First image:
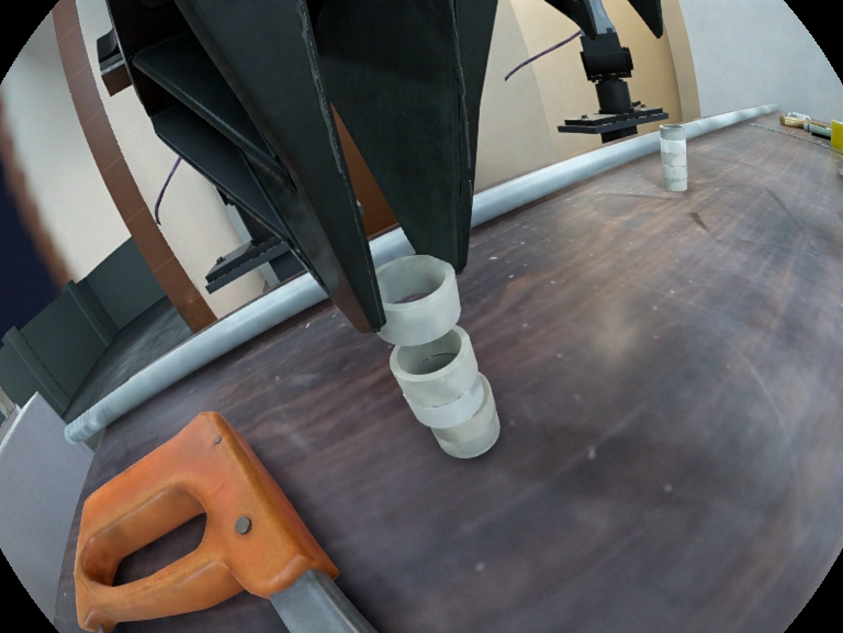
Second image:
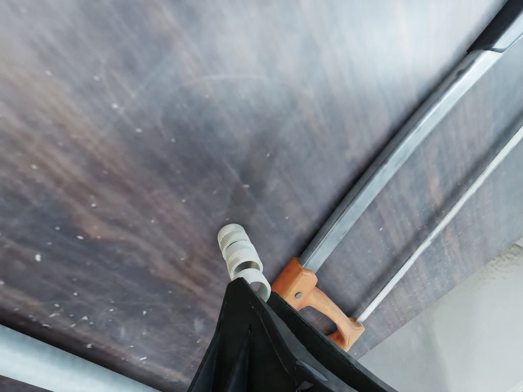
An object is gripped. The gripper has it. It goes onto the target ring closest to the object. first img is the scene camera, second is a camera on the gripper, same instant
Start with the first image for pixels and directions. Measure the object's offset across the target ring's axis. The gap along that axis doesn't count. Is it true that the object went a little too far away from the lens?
Yes

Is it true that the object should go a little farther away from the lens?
No

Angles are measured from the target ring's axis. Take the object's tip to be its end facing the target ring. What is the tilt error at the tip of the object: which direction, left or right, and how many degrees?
Left, 6°

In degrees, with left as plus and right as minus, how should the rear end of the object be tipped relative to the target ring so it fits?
+6°

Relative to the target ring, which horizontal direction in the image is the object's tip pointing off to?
Left

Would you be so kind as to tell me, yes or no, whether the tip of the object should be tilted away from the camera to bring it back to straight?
No

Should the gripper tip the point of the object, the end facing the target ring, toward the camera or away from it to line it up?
Toward the camera

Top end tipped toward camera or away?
toward

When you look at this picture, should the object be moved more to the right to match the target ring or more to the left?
left

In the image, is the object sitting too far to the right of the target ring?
Yes
